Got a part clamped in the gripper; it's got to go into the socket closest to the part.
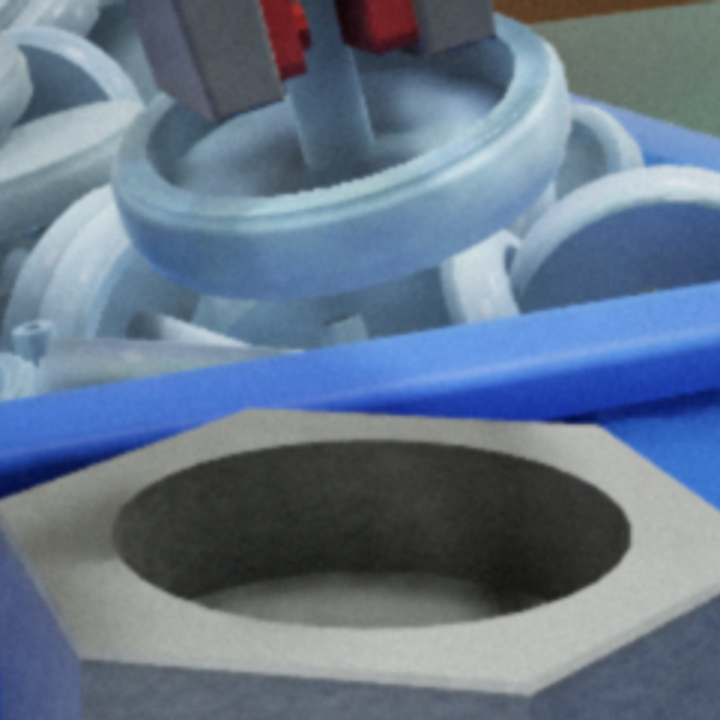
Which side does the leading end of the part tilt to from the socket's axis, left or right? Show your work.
Leading end at (349, 190)
10 mm back along its center line: (317, 61)
If it were straight, that would be at (349, 48)
The difference has a component of 31.7 px left
At about 14.59 px/mm, that's 31.7 / 14.59 = 2.2 mm
Its top leans asin(2.2 / 10) = 13° that way, so its leading end points right
So: Right
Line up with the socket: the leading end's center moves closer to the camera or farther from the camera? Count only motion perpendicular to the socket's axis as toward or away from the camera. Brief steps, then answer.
Leading end at (349, 190), socket at (368, 525)
Gap along the axis ≈ 24.1 mm
Pushed straight in, it lands at (350, 507)
Its miss has a component of 17.4 px farther from the camera
Scale that way ≈ 4.9 px/mm
Offset = 17.4 / 4.9 = 3.6 mm
So: Closer
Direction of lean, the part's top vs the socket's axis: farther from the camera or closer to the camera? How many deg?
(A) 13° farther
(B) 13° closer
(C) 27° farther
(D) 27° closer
B
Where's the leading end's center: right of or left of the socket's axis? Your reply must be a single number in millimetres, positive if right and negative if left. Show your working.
Leading end at (349, 190), socket at (368, 525)
Gap along the axis ≈ 24.1 mm
Pushed straight in, it lands at (350, 507)
Its miss has a component of 18.1 px left
Scale that way ≈ 13.67 px/mm
Offset = 18.1 / 13.67 = 1.3 mm
So: -1.3
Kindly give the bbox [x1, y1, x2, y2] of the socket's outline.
[112, 439, 631, 629]
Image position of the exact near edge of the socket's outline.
(369, 629)
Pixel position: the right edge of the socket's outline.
(631, 524)
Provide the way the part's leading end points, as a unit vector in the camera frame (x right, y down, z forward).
[0.28, 0.81, 0.52]
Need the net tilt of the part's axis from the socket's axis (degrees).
18
